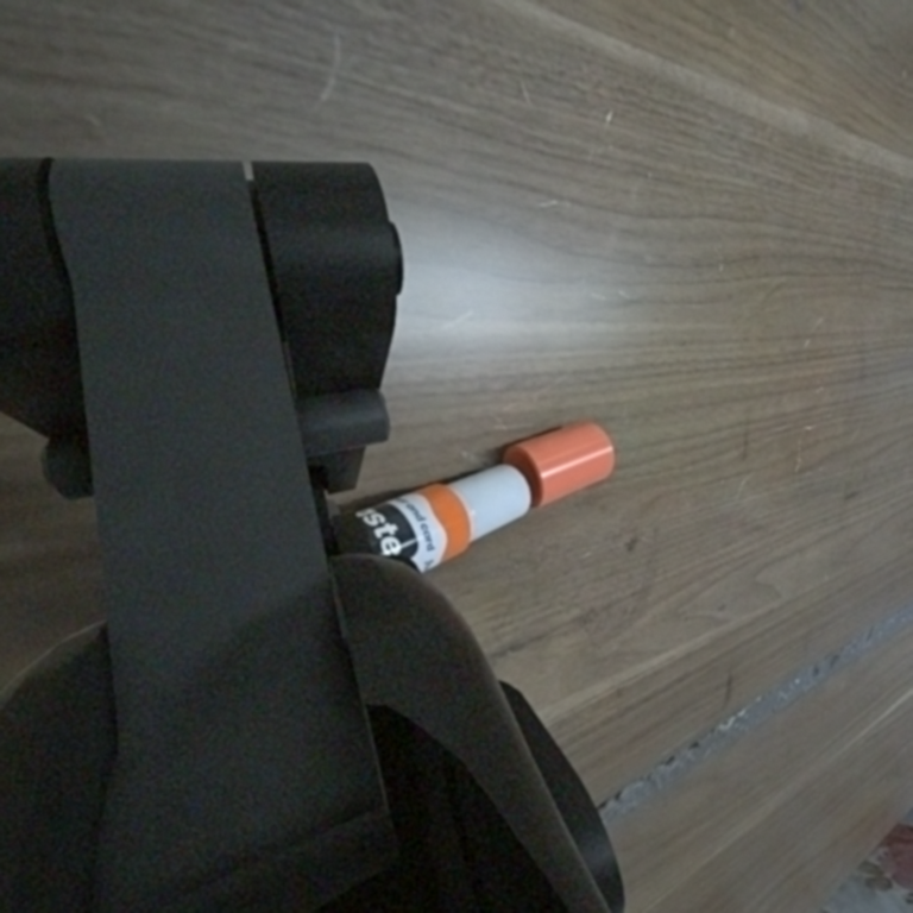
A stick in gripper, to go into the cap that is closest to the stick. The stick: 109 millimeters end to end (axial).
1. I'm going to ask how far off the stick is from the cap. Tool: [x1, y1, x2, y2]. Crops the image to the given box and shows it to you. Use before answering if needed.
[300, 360, 590, 650]
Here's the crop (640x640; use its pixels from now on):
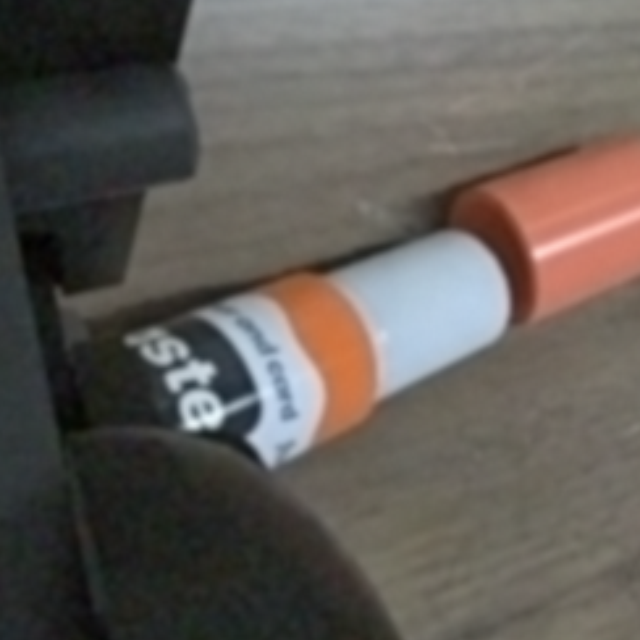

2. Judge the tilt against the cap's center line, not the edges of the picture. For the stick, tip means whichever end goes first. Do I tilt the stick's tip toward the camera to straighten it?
Yes.

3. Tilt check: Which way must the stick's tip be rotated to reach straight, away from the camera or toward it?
The tip must be rotated 16° toward the camera.

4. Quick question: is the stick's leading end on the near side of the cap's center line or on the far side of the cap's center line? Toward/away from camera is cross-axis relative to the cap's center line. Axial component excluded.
Far side

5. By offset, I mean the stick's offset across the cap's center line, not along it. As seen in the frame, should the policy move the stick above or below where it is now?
Above

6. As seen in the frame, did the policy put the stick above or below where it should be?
Below
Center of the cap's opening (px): (490, 258)
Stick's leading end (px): (461, 288)
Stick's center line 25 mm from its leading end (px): (355, 335)
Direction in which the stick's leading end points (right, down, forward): [0.73, -0.24, 0.64]
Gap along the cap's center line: 6 mm
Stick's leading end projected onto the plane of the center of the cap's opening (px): (490, 277)
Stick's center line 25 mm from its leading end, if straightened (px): (334, 339)
